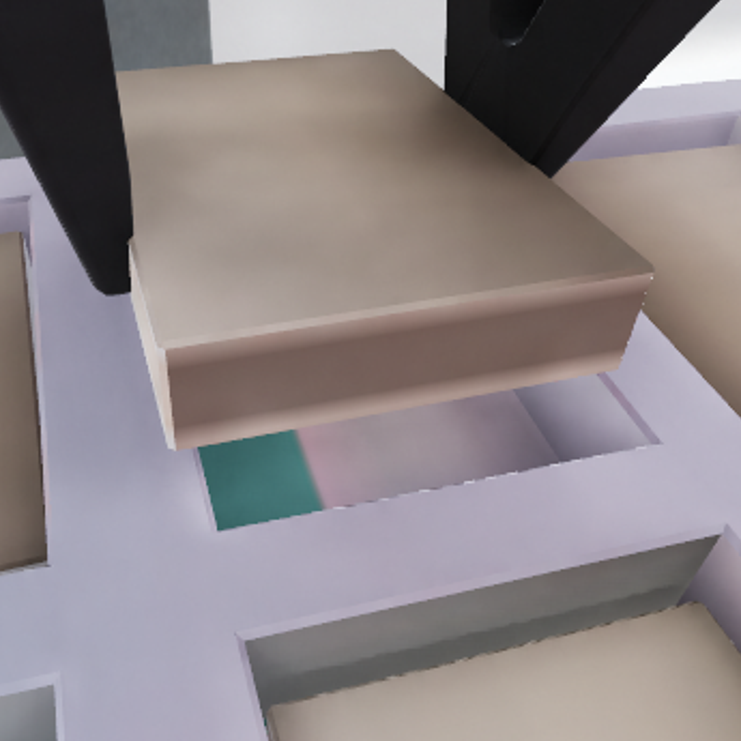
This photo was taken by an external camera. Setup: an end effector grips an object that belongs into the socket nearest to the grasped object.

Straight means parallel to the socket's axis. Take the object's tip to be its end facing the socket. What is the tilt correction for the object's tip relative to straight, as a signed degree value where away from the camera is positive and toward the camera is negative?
+3°
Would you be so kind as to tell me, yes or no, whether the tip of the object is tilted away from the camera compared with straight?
No
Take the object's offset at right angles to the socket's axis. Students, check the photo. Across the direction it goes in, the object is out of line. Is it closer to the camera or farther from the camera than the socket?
Closer
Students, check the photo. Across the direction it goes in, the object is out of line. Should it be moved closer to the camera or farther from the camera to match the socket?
Farther
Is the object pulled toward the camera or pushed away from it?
pulled
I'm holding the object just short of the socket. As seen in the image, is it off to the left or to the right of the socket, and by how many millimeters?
To the left, 4 mm
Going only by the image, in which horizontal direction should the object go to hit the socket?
Rightward
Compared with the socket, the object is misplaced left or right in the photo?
Left
